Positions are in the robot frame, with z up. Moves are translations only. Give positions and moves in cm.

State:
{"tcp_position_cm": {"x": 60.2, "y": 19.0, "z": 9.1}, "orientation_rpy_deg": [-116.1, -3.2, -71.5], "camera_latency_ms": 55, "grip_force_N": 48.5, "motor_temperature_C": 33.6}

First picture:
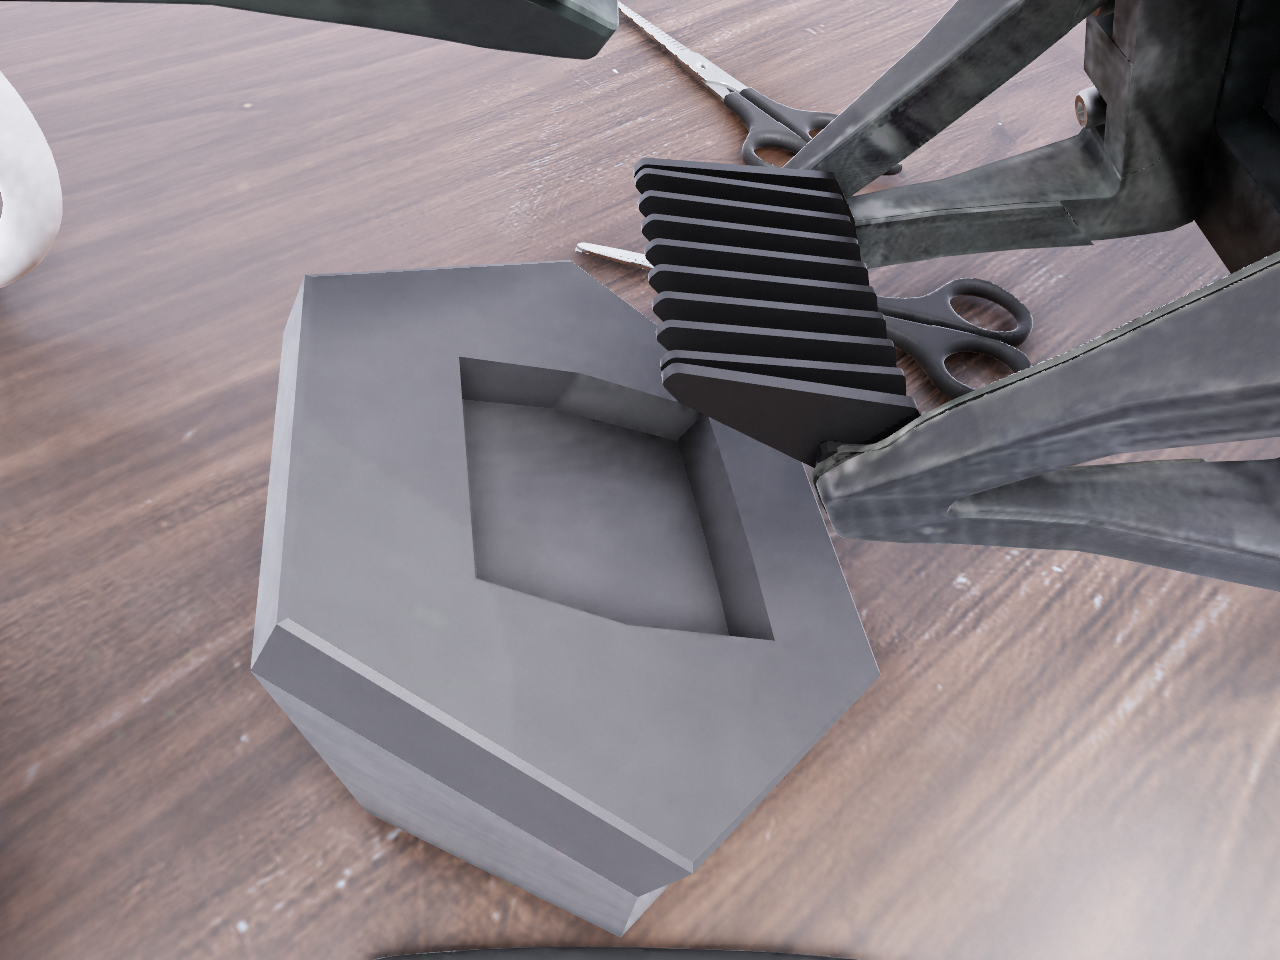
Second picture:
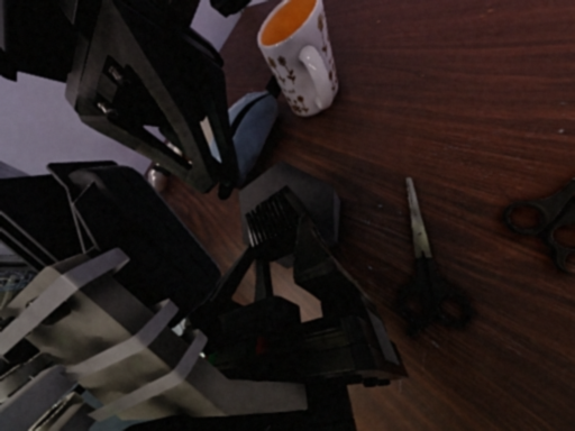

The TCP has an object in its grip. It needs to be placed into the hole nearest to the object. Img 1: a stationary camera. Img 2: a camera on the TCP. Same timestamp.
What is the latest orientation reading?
[-116.1, -3.2, -71.5]
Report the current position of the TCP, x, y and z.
{"x": 60.2, "y": 19.0, "z": 9.1}
